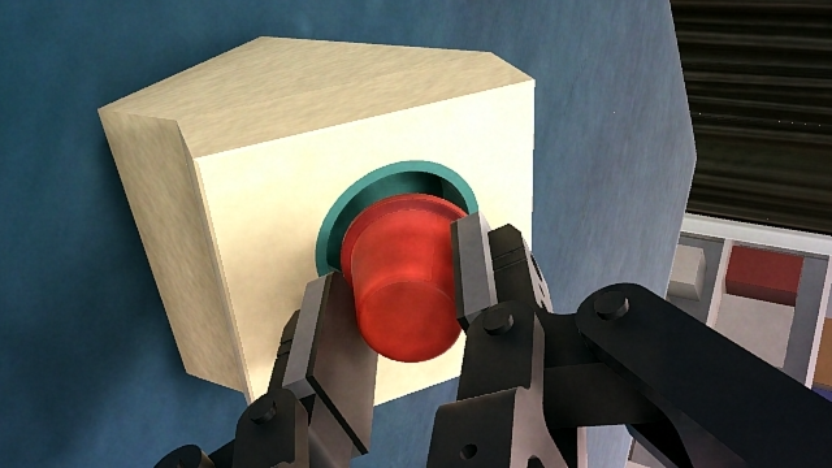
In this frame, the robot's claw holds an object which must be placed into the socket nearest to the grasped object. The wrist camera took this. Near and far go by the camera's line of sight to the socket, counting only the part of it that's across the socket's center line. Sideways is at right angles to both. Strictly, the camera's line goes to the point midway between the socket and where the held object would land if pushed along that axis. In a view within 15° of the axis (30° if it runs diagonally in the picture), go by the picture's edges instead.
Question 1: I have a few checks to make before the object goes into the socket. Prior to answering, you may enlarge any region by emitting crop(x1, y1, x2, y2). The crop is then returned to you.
crop(240, 80, 570, 410)
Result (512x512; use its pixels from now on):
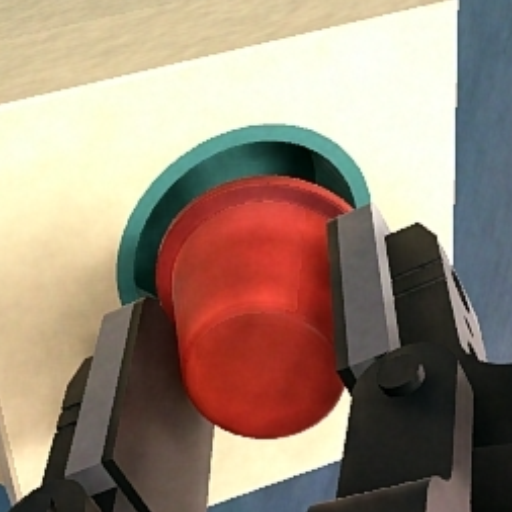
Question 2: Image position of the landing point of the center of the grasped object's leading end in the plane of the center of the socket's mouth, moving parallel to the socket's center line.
(248, 248)
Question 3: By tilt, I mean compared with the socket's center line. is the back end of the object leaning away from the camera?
no
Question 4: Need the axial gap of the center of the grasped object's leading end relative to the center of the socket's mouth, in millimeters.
8.2
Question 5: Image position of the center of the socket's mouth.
(249, 251)
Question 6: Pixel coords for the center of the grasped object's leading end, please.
(268, 274)
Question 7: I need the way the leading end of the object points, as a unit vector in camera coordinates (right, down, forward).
[0.02, -0.50, 0.87]
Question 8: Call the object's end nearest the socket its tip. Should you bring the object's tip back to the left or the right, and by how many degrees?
The left, 20°
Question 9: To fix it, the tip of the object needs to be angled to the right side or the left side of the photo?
It needs to be angled to the left side.
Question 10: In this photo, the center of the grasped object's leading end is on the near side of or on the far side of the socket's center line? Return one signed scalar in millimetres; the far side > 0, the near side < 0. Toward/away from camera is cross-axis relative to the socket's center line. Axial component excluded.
-0.6
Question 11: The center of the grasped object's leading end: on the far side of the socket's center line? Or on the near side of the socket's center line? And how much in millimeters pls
0.6 mm to the near side
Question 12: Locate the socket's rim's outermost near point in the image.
(186, 171)
